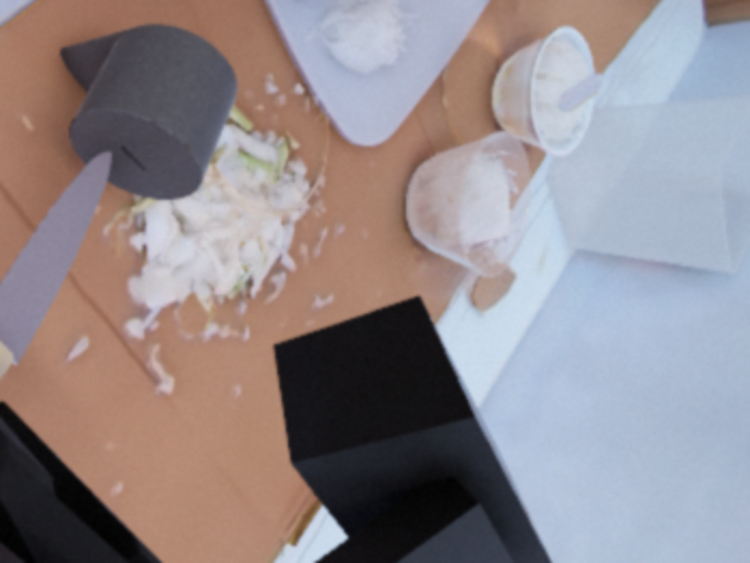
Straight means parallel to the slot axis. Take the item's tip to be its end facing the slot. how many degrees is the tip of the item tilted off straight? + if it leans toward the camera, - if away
-12.2°

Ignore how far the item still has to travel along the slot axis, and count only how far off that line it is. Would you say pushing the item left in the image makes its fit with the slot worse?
Yes
